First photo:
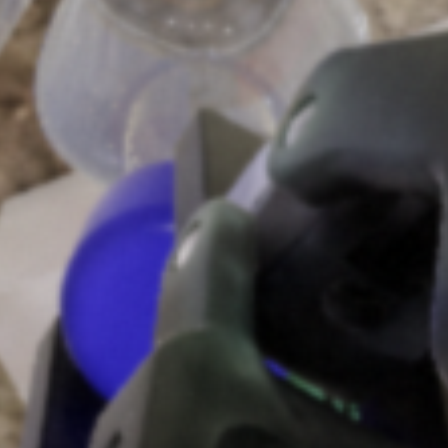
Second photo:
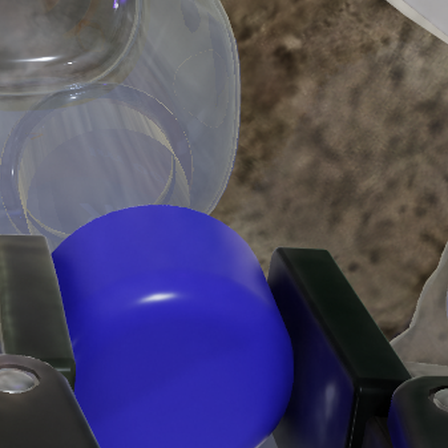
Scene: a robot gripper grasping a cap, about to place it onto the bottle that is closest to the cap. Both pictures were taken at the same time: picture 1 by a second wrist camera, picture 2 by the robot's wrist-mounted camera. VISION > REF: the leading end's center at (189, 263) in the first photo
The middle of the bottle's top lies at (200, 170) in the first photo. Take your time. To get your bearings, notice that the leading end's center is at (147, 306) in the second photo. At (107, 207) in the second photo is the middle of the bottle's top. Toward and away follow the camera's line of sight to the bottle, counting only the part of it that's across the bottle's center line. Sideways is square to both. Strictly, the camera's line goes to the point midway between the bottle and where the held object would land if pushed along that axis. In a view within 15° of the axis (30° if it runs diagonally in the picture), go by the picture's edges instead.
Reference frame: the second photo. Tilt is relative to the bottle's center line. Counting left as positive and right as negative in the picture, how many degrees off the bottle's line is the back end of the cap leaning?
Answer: 3°
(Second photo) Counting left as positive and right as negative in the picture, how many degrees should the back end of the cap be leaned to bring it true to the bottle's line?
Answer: -3°
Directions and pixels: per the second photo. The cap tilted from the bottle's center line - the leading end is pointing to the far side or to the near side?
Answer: Near side
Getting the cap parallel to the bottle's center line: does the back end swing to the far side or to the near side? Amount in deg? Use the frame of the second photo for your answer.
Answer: Near side, 6°
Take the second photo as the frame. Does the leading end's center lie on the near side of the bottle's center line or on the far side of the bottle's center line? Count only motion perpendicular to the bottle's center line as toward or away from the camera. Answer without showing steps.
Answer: Far side
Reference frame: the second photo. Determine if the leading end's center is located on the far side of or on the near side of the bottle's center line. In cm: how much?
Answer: Far side, 0.2 cm
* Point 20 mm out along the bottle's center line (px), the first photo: (202, 226)
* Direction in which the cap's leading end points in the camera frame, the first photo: [0.23, -0.24, 0.94]
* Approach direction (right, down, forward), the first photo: [0.14, -0.30, 0.94]
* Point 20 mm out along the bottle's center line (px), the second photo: (127, 261)
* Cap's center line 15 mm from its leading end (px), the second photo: (165, 373)
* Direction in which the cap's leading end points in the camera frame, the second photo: [0.01, -0.45, 0.89]
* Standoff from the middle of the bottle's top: 3.1 cm
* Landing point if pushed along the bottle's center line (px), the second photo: (114, 216)
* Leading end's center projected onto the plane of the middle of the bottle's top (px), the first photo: (188, 172)
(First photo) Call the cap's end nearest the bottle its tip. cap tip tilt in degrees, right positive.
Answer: 5
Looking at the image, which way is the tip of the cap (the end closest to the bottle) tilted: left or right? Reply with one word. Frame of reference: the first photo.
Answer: right
